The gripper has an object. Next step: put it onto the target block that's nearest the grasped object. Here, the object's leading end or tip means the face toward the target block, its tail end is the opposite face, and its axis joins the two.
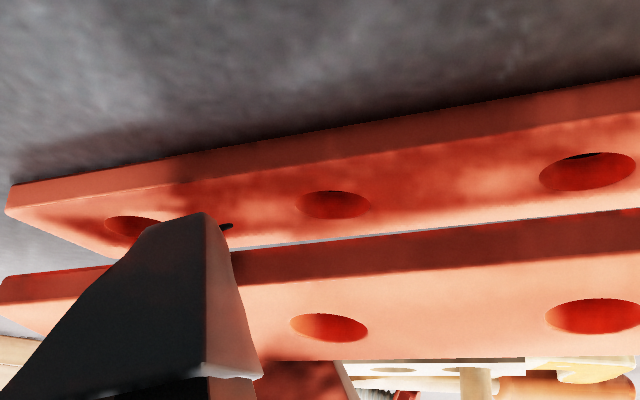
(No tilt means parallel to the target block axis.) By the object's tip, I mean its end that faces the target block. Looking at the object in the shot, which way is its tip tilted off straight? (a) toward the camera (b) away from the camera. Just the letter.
b
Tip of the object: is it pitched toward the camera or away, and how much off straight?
Away, 10°
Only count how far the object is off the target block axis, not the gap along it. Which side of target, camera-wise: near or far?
Far.
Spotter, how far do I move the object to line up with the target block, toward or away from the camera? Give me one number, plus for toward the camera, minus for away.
+2 mm
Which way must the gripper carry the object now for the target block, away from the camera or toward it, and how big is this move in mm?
Toward the camera, 2 mm.
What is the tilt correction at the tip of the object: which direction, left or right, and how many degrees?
Left, 4°
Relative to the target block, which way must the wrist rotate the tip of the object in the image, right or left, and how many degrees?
Left, 4 degrees
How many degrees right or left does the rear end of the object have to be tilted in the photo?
4° right.
